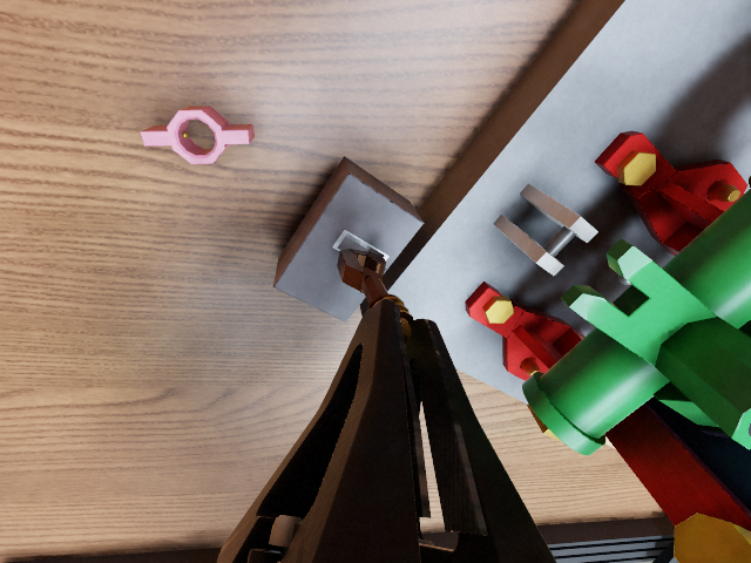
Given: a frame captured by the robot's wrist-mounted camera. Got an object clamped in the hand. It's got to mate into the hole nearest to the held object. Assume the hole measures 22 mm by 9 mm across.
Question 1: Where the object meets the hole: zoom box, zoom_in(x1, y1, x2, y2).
zoom_in(300, 210, 440, 350)
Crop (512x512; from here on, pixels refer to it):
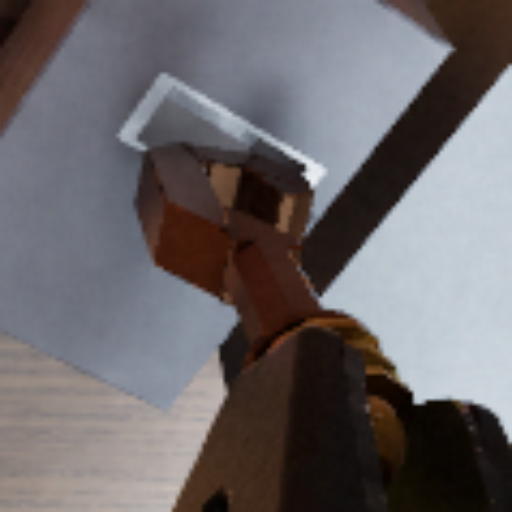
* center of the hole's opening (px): (223, 153)
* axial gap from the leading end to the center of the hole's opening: 1 mm
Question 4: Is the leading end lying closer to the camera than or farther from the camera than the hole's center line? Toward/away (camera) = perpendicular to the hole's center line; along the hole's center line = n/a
farther
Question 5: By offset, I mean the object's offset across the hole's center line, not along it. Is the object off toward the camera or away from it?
away
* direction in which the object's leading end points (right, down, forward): [-0.21, -0.39, 0.90]
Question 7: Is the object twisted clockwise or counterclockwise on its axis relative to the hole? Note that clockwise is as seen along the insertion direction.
counterclockwise
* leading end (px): (212, 176)
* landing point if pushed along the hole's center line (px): (211, 171)
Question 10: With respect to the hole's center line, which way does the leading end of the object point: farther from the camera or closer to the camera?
farther
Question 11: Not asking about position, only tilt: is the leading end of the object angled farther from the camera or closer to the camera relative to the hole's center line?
farther
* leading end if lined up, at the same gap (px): (224, 158)
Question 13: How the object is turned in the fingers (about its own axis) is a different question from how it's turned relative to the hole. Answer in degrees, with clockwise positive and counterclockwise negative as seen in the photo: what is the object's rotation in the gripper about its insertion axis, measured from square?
-15°
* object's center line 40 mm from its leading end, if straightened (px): (248, 344)
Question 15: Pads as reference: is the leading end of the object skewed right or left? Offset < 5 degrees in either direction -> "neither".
neither
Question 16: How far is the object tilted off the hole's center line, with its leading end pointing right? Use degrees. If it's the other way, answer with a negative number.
-5
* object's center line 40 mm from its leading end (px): (276, 303)
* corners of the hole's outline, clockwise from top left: (172, 85), (309, 167), (271, 217), (134, 139)
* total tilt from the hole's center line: 8 degrees
